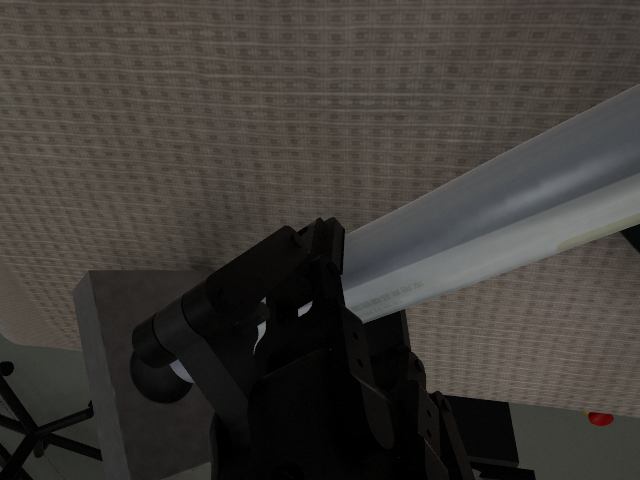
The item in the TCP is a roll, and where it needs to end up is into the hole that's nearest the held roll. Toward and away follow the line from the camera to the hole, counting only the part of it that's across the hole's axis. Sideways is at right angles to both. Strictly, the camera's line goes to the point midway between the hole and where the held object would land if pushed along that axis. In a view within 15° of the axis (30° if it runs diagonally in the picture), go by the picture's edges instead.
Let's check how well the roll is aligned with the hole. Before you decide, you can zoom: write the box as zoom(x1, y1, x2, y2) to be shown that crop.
zoom(80, 280, 260, 460)
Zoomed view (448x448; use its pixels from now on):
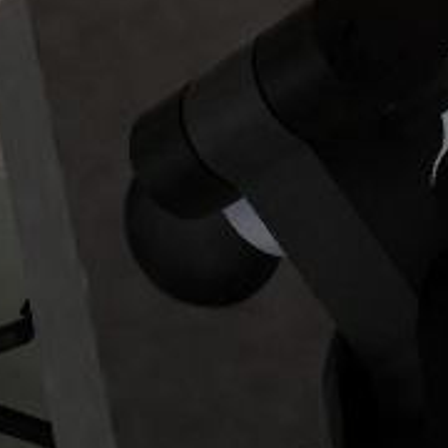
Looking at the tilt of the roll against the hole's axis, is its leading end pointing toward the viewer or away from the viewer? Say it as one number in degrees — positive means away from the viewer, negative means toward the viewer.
0
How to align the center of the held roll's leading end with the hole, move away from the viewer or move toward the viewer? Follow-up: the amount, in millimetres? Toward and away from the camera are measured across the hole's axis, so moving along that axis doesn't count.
Toward, 9.9 mm
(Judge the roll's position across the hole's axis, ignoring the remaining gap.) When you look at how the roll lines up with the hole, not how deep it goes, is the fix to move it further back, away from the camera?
No
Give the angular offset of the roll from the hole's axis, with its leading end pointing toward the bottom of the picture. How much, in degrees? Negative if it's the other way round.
-10
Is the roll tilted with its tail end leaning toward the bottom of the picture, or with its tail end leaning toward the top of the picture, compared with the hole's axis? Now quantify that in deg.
Down, 10°
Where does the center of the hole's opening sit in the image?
[208, 220]
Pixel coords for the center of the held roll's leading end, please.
[282, 172]
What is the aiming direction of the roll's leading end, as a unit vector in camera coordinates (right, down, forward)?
[-0.75, 0.39, 0.54]
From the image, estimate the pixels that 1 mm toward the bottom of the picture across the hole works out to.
4.4
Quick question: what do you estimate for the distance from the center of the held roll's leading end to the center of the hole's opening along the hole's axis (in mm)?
17.8 mm
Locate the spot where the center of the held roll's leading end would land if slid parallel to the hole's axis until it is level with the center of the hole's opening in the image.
[243, 202]
